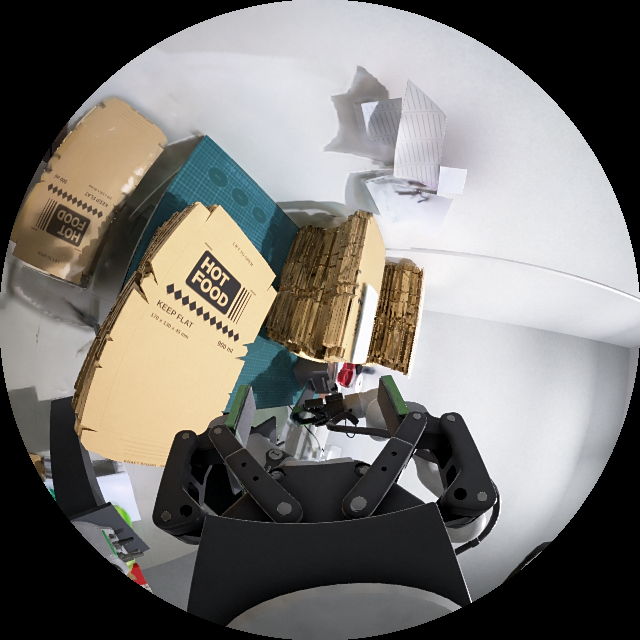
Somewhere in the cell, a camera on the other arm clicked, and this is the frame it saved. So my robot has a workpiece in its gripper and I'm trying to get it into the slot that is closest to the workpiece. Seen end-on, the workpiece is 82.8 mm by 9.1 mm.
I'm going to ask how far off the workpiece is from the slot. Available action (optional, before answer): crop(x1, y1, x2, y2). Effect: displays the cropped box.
crop(260, 340, 360, 440)
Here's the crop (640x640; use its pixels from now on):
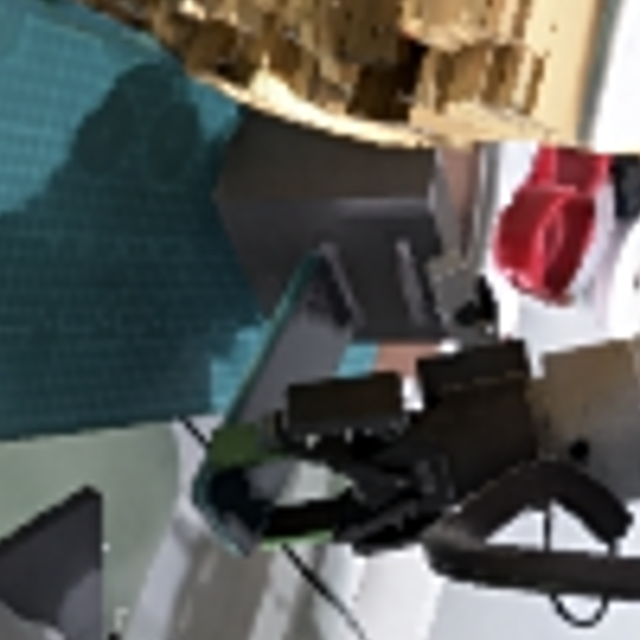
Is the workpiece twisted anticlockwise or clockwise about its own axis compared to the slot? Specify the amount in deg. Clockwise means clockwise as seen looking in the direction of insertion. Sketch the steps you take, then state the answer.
Across its leading end, its midline runs from (329, 284) to (342, 286)
Matched to the slot, that would run from (329, 283) to (342, 286)
So it's rolled about 2° anticlockwise
Answer: anticlockwise, 2°
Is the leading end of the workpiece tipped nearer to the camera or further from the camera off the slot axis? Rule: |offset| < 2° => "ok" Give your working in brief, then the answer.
If it were straight, the workpiece would be seen about 56° from end-on
It's seen about 62° from end-on
Its back end leans 62 - 56 = 6° further from the camera, so its leading end points nearer to the camera
Answer: nearer
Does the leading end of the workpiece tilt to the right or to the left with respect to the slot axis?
right
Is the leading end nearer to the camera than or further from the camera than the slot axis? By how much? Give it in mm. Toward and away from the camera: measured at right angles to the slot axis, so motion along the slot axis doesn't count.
Hard to tell from this view: probably between 5.0 mm nearer and 23.0 mm further. I'd look again from closer, or from another side.
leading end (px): (336, 285)
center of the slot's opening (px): (342, 284)
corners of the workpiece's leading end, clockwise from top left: (313, 248), (327, 251), (357, 319), (344, 317)
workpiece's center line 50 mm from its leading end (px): (302, 354)
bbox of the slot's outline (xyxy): [317, 241, 365, 324]
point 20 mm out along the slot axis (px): (337, 312)
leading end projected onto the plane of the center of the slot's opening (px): (336, 282)
